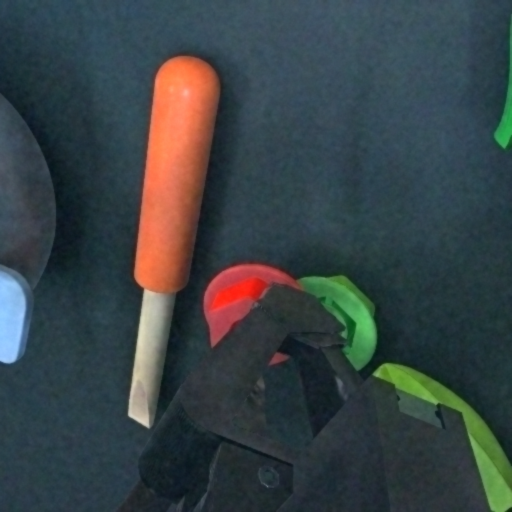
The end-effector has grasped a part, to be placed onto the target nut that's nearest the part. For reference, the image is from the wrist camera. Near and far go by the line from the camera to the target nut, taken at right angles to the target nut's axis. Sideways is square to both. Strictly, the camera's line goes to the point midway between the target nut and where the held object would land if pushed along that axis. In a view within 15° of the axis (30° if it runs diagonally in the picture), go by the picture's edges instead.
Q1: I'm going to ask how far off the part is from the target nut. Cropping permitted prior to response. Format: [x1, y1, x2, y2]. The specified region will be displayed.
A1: [170, 140, 480, 450]
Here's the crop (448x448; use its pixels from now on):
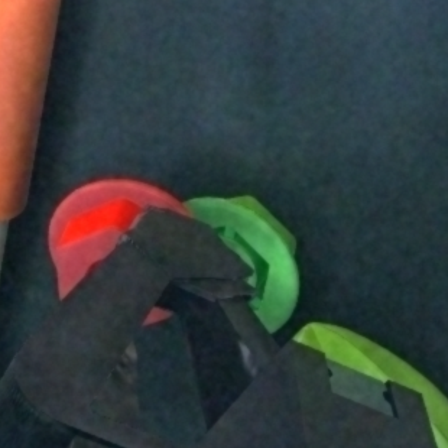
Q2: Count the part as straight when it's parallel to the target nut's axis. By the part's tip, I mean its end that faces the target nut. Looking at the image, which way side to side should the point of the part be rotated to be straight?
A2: Right
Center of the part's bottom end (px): [127, 246]
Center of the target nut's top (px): [219, 273]
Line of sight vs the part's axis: 37.5°
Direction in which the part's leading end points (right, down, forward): [0.21, -0.50, 0.84]
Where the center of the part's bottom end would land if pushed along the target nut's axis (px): [144, 230]
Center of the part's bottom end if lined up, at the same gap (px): [204, 291]
